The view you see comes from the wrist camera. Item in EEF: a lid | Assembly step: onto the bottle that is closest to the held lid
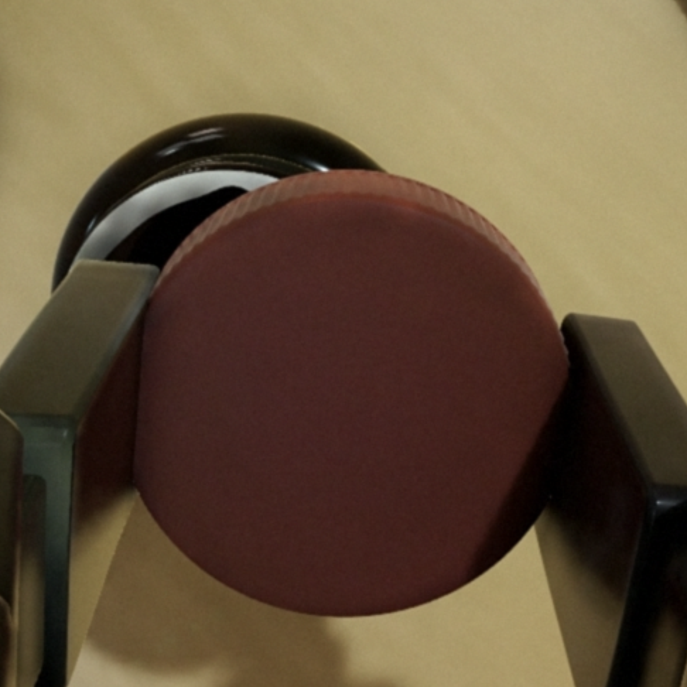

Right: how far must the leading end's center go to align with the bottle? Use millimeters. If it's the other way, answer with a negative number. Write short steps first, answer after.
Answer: Leading end at x=348, y=378, bottle at x=227, y=343
Gap along the axis ≈ 6.5 mm
Pushed straight on, it lands at x=349, y=365
Its miss has a component of 120.9 px right
Scale that way ≈ 9.81 px/mm
Offset = 120.9 / 9.81 = 12.3 mm
Answer: -12.3
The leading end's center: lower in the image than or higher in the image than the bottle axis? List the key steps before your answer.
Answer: Leading end at x=348, y=378, bottle at x=227, y=343
Gap along the axis ≈ 6.5 mm
Pushed straight on, it lands at x=349, y=365
Its miss has a component of 23.3 px toward the bottom of the picture
Scale that way ≈ 9.62 px/mm
Offset = 23.3 / 9.62 = 2.4 mm
Answer: Lower
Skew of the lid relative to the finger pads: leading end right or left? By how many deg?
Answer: 0°
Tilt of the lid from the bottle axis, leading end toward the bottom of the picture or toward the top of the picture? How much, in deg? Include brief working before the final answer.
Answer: Leading end at x=348, y=378
10 mm back along its center line: x=348, y=417
If it were straight, that would be at x=348, y=400
The difference has a component of 17.4 px toward the bottom of the picture
At about 10.98 px/mm, that's 17.4 / 10.98 = 1.6 mm
Its rear end leans asin(1.6 / 10) = 9° that way, so its leading end points toward the top of the picture
Answer: 9° up
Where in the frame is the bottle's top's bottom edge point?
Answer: x=232, y=509
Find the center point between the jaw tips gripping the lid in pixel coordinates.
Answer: x=348, y=383
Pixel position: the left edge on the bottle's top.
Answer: x=52, y=344
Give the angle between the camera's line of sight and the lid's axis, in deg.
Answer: 21
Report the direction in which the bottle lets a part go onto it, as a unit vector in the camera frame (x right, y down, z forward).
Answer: [-0.05, -0.15, 0.99]
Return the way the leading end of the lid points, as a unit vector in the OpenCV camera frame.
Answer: [-0.05, -0.31, 0.95]
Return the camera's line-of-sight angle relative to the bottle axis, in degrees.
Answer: 12
